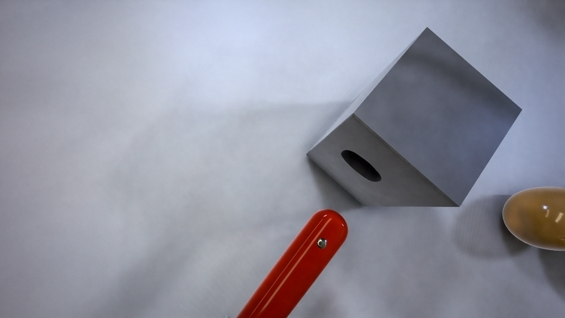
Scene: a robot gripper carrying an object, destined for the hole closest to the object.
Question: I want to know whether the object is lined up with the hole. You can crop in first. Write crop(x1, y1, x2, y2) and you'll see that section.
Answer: crop(220, 68, 470, 318)
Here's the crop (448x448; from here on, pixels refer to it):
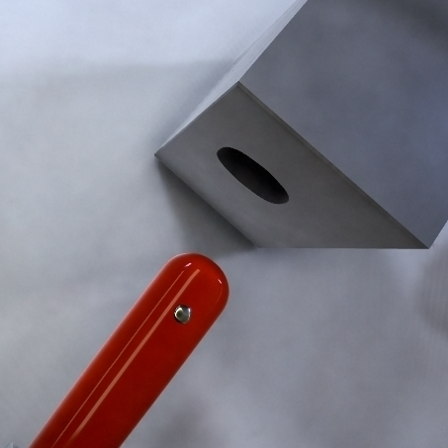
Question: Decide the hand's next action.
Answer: Shift the object 6 mm to the left and 4 mm further from the camera. Then slide it straight in.
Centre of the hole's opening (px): [251, 176]
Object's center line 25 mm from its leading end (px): [156, 336]
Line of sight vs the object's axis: 79°
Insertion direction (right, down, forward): [0.65, -0.73, 0.22]
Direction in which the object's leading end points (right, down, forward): [0.64, -0.73, 0.22]
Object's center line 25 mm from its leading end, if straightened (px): [155, 335]
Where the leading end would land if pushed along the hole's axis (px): [272, 184]
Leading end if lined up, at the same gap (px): [193, 249]
